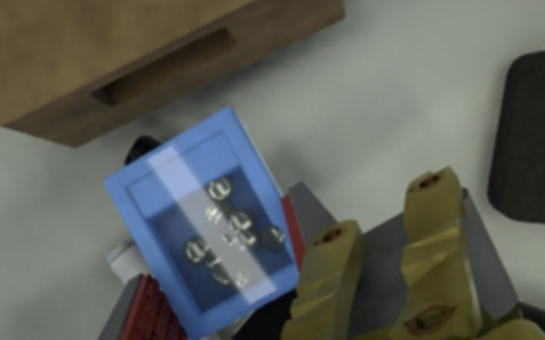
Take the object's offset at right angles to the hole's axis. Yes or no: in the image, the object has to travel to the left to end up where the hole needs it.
No
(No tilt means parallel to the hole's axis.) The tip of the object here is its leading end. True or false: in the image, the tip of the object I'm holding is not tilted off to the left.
False
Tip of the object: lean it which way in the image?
Right
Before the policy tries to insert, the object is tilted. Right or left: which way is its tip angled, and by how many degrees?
Left, 6 degrees
